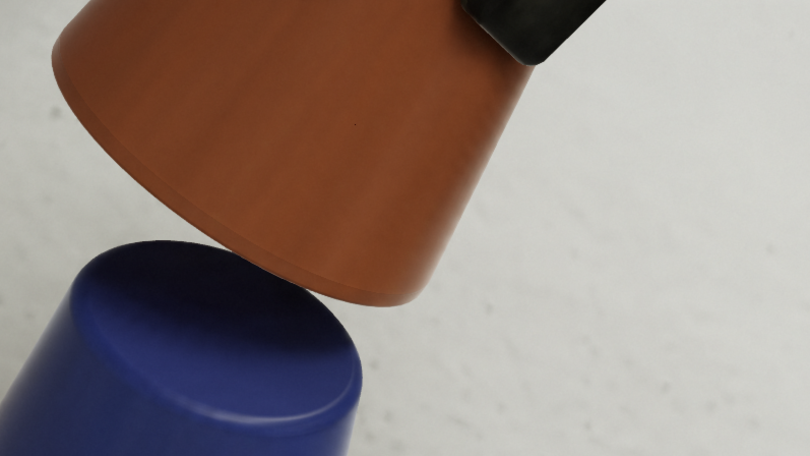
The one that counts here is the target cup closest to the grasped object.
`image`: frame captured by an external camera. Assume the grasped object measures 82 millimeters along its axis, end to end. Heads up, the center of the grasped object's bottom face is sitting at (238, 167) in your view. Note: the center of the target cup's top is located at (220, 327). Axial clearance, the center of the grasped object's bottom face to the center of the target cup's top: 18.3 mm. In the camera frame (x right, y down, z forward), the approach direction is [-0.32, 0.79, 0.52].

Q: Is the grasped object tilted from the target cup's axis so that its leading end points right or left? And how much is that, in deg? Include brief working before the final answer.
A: Leading end at (238, 167)
30 mm back along its center line: (331, 32)
If it were straight, that would be at (292, 26)
The difference has a component of 38.1 px right
At about 5.8 px/mm, that's 38.1 / 5.8 = 6.6 mm
Its tail end leans asin(6.6 / 30) = 13° that way, so its leading end points left
=> Left, 13 degrees
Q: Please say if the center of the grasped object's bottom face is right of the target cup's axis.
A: No
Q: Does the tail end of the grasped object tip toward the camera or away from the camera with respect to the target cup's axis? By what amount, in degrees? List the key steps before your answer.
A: If it were straight, the grasped object would be seen about 60° from end-on
It's seen about 71° from end-on
Its tail end leans 71 - 60 = 11° away from the camera, so its leading end points toward the camera
=> Away, 11 degrees
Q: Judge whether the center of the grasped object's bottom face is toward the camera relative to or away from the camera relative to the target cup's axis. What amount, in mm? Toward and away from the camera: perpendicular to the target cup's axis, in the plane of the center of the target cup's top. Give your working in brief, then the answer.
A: Leading end at (238, 167), target cup at (220, 327)
Gap along the axis ≈ 18.3 mm
Pushed straight on, it lands at (206, 250)
Its miss has a component of 66.5 px away from the camera
Scale that way ≈ 3.03 px/mm
Offset = 66.5 / 3.03 = 21.9 mm
=> Away, 21.9 mm
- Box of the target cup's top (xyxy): [76, 236, 362, 423]
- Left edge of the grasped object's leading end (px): (52, 45)
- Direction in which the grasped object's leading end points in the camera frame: [-0.55, 0.77, 0.33]
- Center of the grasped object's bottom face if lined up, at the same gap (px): (253, 243)
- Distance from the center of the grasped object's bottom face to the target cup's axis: 23.1 mm
